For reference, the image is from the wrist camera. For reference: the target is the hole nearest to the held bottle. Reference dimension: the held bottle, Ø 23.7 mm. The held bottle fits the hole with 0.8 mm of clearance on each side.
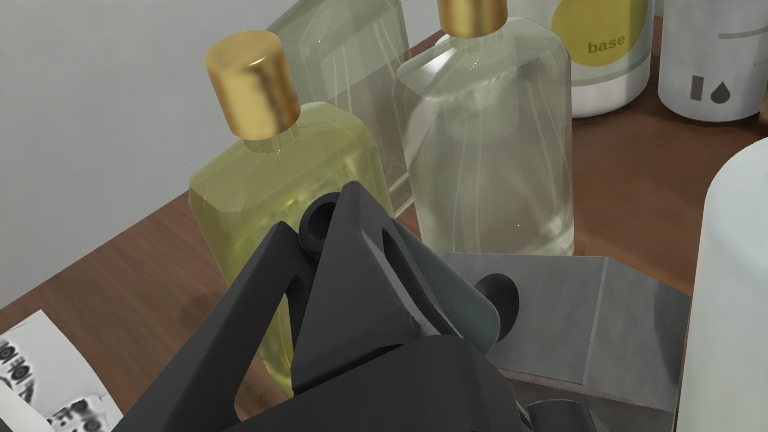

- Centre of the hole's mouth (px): (490, 309)
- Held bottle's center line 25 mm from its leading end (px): (432, 303)
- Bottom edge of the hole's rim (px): (479, 344)
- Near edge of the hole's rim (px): (517, 317)
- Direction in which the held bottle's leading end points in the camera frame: [0.52, 0.45, 0.73]
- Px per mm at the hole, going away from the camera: 2.1
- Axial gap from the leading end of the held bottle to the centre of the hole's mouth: 13.3 mm
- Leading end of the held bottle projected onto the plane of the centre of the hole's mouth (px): (496, 339)

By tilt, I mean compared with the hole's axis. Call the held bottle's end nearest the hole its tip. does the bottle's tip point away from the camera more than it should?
yes

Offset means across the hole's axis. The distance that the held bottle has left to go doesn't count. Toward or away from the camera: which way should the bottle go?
Away from the camera

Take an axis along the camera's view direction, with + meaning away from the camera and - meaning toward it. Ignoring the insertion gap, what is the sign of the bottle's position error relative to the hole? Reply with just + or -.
-

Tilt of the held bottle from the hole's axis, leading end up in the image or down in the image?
Down

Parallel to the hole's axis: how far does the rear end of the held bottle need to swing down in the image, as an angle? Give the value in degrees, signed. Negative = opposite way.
11
